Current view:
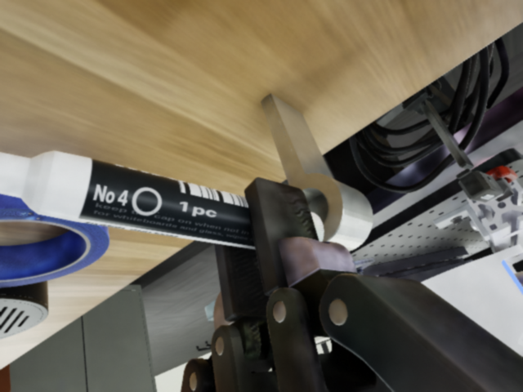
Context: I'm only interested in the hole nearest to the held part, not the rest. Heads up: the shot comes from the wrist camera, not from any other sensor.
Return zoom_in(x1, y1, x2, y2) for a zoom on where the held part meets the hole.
zoom_in(130, 100, 420, 390)
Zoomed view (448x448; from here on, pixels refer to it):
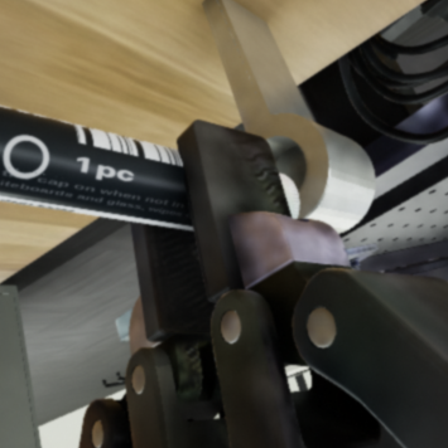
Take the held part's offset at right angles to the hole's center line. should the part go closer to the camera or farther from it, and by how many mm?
farther from the camera, 11 mm
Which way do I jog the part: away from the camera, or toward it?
away
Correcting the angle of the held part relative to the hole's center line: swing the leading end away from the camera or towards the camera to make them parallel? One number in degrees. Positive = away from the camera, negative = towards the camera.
+16
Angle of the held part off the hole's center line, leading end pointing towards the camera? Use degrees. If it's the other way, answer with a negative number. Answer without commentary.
+16
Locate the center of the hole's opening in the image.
(275, 169)
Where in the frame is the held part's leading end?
(274, 208)
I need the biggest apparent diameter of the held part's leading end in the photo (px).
72 px
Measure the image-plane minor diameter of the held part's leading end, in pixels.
49 px
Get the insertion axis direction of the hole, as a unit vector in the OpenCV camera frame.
[0.62, 0.18, 0.76]
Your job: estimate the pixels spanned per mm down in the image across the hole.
3.5
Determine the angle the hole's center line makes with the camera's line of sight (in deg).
33°
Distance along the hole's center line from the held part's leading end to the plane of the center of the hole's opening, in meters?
0.015 m
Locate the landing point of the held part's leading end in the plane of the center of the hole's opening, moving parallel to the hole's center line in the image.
(302, 213)
